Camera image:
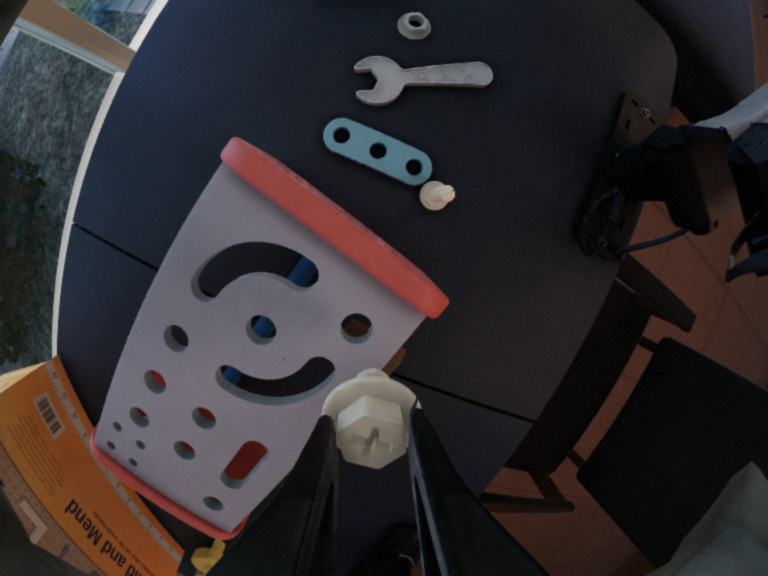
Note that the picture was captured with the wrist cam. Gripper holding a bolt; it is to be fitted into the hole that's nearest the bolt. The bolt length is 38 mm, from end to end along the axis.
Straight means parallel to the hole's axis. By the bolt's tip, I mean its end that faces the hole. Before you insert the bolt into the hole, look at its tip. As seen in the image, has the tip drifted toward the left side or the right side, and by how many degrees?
The right side, 3 degrees
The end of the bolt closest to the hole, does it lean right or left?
It leans right.
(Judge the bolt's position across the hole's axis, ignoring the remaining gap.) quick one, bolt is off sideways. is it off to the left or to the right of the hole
to the right
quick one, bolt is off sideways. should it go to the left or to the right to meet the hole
to the left
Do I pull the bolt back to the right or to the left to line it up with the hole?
left
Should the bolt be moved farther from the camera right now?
No
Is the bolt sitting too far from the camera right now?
Yes
